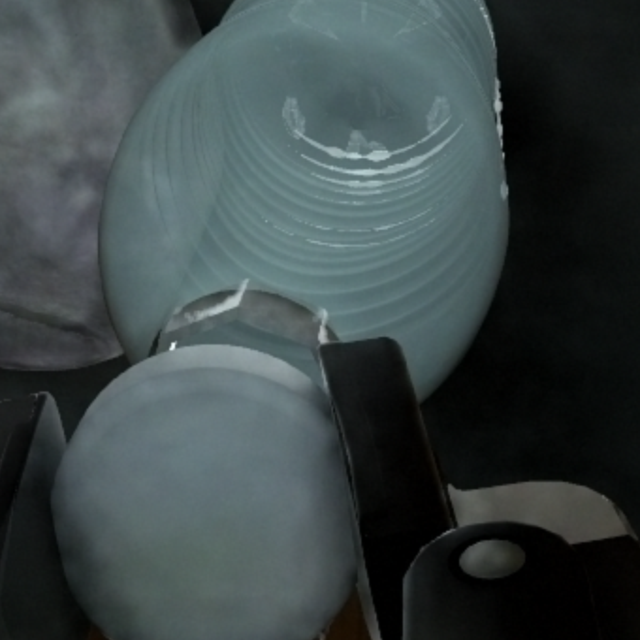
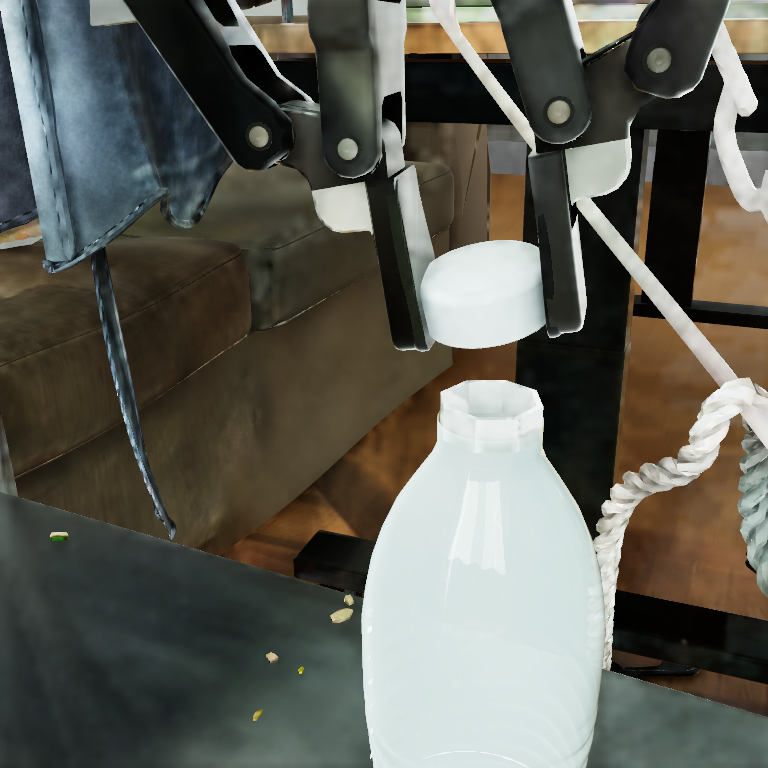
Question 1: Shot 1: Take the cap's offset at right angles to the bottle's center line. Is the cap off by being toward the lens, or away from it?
Toward the lens, 1.6 mm.
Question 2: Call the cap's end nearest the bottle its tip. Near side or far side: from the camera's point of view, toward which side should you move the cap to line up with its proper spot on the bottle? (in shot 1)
Far side
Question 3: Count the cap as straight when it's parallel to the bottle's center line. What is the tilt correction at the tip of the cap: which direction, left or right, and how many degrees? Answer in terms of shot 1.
Right, 3°
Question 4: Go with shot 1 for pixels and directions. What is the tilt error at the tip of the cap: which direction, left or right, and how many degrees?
Left, 3°
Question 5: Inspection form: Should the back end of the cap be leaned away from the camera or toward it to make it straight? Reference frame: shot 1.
The back end should be leaned 14° away from the camera.
